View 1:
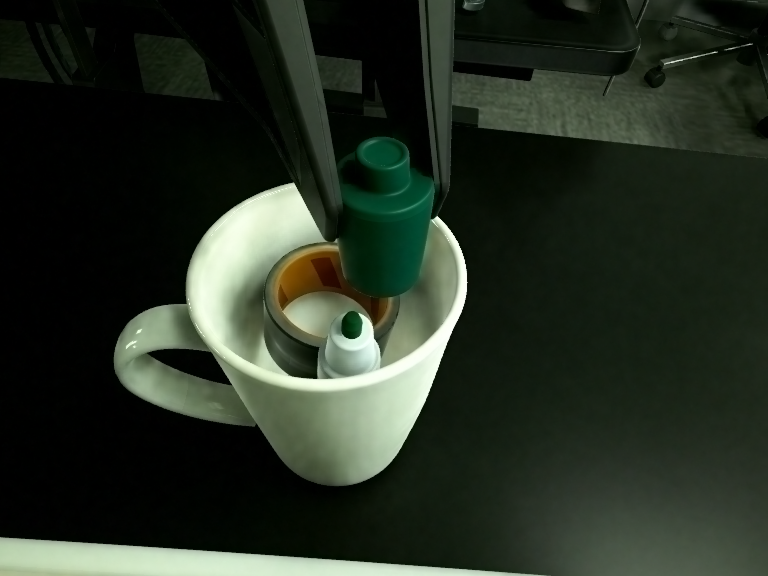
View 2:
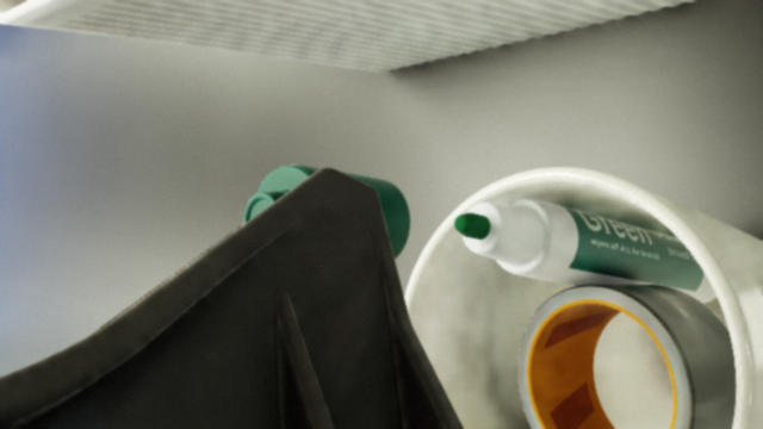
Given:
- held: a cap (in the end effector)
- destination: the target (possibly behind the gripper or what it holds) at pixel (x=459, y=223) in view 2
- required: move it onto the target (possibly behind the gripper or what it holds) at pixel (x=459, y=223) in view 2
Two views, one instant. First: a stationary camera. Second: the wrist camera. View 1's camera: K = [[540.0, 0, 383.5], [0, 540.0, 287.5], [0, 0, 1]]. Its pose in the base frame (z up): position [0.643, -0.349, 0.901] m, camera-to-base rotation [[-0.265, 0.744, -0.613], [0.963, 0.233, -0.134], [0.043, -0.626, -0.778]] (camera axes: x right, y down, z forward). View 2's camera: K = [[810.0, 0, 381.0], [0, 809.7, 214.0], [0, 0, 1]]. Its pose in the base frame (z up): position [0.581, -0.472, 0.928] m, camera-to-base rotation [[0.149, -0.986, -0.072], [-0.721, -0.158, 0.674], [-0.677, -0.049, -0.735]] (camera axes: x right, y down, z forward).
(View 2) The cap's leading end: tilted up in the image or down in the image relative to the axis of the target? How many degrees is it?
0.7° up
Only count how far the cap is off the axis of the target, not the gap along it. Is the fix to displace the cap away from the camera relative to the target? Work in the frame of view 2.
No
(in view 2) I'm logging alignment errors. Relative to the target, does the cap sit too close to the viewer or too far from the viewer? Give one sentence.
It sits too far from the viewer.
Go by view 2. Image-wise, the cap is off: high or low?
Low
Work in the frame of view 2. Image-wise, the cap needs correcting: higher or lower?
Higher
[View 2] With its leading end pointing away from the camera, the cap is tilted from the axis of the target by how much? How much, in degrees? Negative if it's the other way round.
+1.0
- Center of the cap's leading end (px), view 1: [381, 268]
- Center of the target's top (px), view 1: [352, 315]
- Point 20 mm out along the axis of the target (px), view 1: [352, 260]
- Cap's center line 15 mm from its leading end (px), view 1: [383, 216]
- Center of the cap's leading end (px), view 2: [378, 223]
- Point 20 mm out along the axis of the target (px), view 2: [395, 219]
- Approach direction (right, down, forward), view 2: [0.68, 0.05, 0.73]
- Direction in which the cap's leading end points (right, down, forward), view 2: [0.66, 0.04, 0.75]
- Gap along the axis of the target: 17.8 mm
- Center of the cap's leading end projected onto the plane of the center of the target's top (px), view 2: [435, 226]
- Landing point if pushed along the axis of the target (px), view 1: [378, 316]
